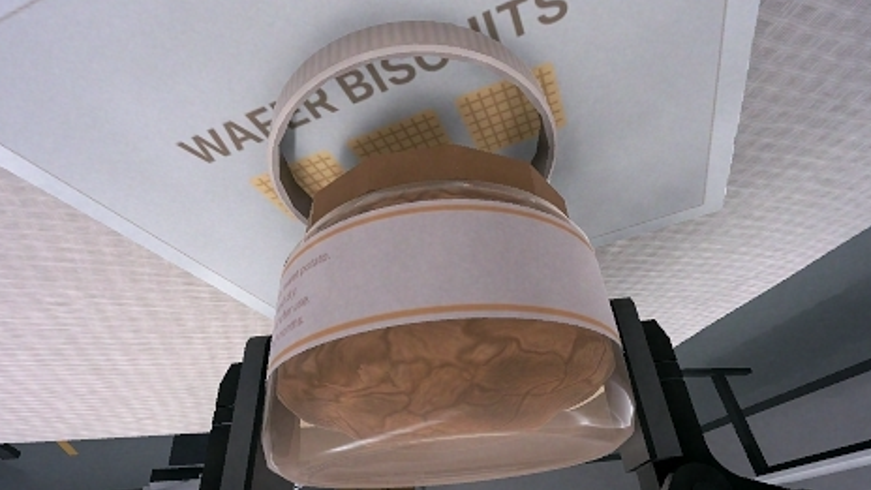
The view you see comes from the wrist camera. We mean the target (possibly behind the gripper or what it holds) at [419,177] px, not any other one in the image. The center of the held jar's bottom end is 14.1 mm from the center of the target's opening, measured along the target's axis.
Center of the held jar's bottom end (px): (438, 237)
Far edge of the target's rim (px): (430, 252)
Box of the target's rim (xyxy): [277, 57, 547, 253]
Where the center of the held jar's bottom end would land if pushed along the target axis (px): (432, 201)
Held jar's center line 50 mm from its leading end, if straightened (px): (462, 404)
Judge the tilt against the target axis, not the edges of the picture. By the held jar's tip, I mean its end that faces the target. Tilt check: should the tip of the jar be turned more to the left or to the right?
left
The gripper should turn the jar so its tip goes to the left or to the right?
So the tip goes to the left.
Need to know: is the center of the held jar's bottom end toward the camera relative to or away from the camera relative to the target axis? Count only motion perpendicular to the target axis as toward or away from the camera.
Away
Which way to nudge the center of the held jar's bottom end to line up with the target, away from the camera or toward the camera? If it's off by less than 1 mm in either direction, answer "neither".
Toward
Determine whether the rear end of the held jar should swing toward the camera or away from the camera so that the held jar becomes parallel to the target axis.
Toward
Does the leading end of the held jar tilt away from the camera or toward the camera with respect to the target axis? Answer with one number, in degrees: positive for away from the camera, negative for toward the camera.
-3
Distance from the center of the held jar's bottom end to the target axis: 11.9 mm
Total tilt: 4 degrees
